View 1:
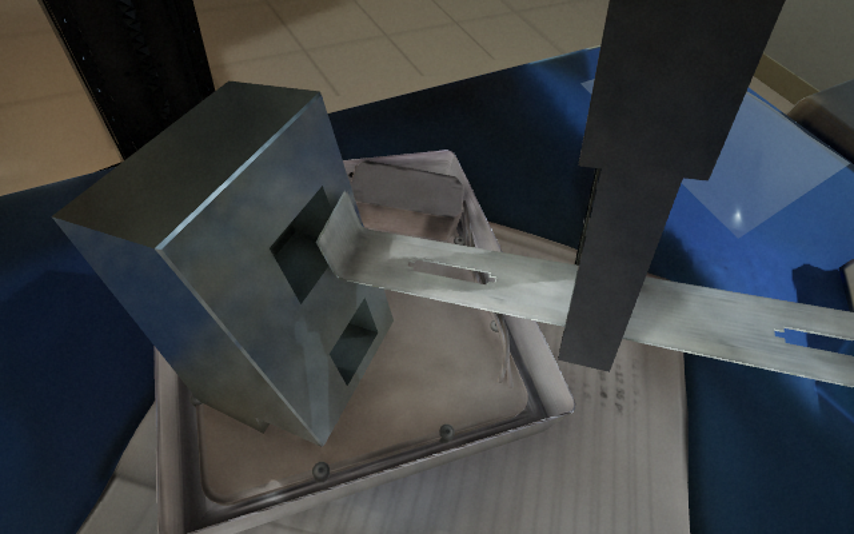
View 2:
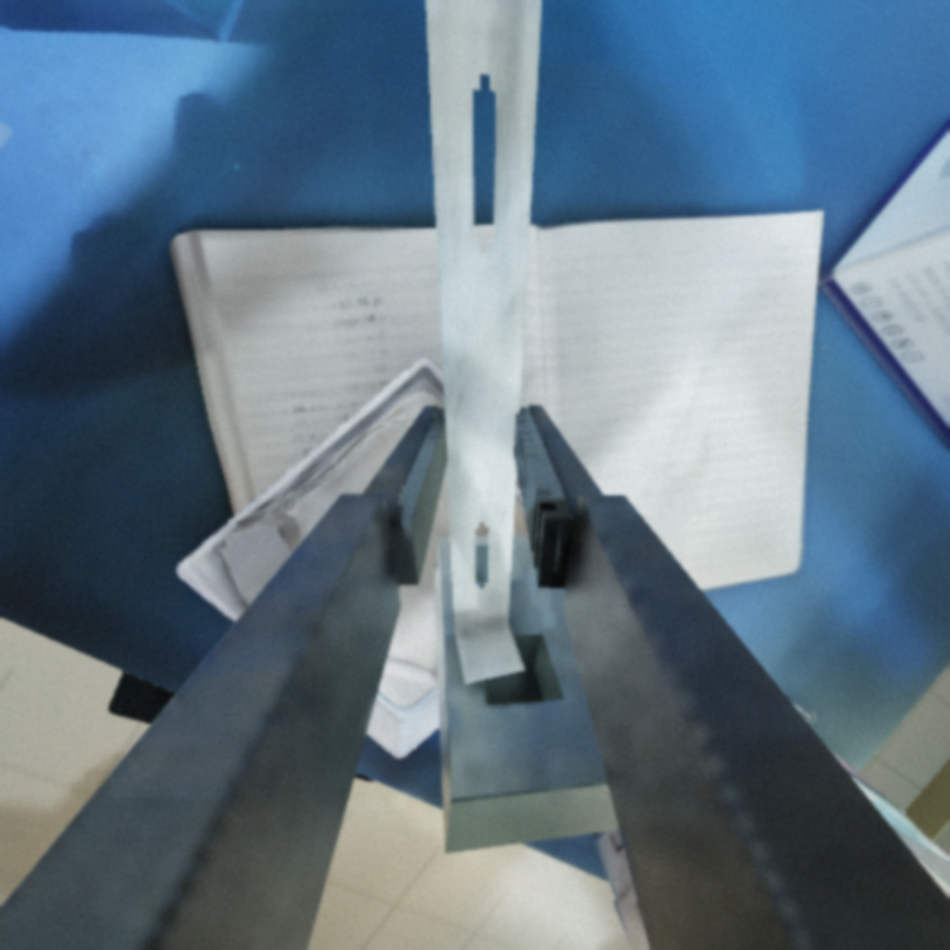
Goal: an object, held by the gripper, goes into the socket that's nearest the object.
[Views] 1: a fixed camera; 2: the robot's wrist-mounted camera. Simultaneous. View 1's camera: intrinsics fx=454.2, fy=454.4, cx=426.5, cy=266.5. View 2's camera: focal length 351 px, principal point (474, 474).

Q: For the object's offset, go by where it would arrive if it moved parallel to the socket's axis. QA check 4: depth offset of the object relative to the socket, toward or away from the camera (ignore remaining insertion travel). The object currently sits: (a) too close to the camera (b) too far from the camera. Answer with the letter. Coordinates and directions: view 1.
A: b

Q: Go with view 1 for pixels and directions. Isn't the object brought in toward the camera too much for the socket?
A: No

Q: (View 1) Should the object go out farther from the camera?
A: No

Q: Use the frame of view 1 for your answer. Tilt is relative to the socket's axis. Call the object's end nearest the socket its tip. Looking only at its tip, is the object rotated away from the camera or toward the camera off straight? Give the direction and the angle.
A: Toward the camera, 4°

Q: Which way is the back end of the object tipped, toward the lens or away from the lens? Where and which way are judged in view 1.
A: Away from the lens

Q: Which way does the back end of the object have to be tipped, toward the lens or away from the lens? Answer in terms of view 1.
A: Toward the lens

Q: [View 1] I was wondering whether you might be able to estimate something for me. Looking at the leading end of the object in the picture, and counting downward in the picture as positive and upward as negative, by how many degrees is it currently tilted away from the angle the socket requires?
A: +3°

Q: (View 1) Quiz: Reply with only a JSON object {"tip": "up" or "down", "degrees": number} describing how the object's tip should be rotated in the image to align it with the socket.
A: {"tip": "up", "degrees": 3}

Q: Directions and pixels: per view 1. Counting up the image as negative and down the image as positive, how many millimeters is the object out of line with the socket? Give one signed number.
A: -4.9 mm

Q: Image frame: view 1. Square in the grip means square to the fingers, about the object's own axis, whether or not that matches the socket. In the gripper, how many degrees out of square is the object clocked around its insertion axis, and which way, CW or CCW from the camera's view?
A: 14° CCW

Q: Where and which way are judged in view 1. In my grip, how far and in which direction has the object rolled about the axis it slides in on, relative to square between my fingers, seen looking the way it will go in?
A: 14° counterclockwise

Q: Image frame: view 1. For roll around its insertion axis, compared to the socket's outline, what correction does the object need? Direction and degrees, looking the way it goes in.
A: Clockwise 6°
